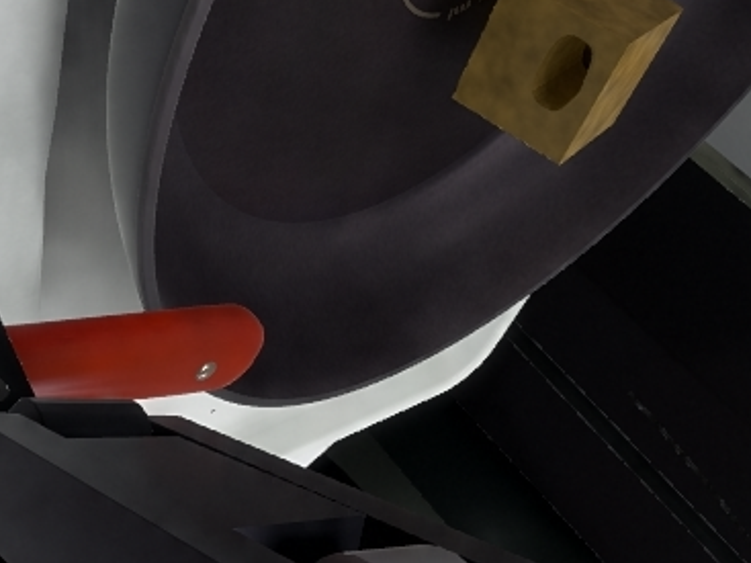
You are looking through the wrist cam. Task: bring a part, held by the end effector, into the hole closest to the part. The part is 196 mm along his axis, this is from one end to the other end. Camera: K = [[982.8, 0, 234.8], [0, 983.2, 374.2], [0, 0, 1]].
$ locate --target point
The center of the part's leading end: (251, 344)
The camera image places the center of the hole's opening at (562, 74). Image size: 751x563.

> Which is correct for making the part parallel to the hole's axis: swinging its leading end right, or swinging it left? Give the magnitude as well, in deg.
8 degrees left

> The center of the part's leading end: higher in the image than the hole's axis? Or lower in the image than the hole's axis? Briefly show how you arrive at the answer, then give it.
Leading end at (251, 344), hole at (562, 74)
Gap along the axis ≈ 151.6 mm
Pushed straight in, it lands at (550, 131)
Its miss has a component of 58.3 px down in the image
Scale that way ≈ 3.29 px/mm
Offset = 58.3 / 3.29 = 17.7 mm
So: lower

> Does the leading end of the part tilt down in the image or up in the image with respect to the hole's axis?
down
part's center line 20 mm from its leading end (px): (182, 352)
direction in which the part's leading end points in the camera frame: [0.69, -0.10, 0.72]
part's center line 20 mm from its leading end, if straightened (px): (189, 389)
